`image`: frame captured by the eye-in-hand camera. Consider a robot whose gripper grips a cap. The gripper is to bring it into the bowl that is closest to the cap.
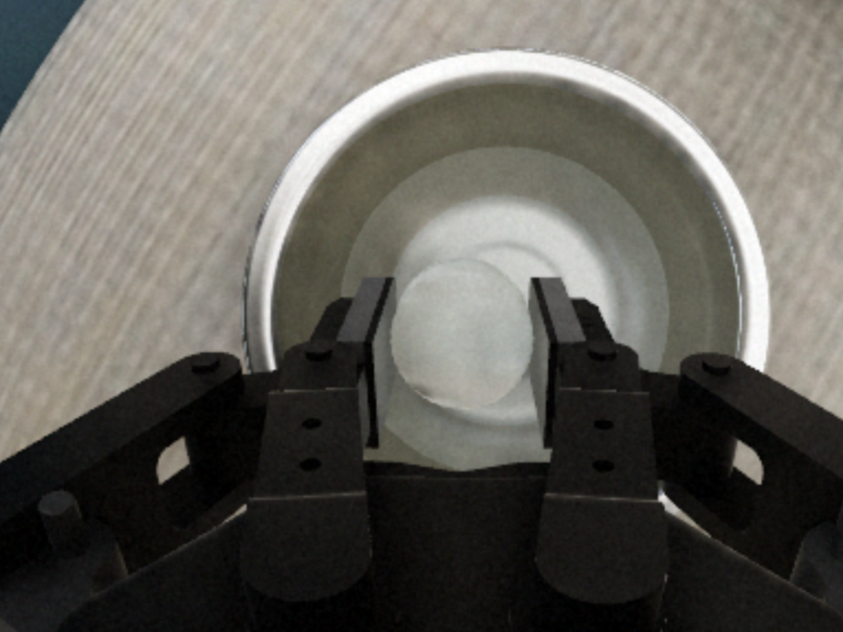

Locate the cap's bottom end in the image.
(462, 324)
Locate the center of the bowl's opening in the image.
(512, 317)
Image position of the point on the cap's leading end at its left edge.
(395, 323)
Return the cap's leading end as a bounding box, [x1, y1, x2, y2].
[396, 257, 528, 388]
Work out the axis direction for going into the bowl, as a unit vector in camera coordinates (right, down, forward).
[0.00, 0.07, 1.00]
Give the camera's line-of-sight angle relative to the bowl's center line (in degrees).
4°
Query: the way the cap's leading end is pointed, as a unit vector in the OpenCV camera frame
[0.02, -0.11, 0.99]
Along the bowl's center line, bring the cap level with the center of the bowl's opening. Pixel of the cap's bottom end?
(462, 322)
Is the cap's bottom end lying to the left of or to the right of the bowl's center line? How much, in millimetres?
left, 12 mm
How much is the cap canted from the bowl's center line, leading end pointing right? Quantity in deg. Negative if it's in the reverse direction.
+1
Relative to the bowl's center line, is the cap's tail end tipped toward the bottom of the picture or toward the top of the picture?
down
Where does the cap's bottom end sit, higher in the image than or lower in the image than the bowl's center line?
lower
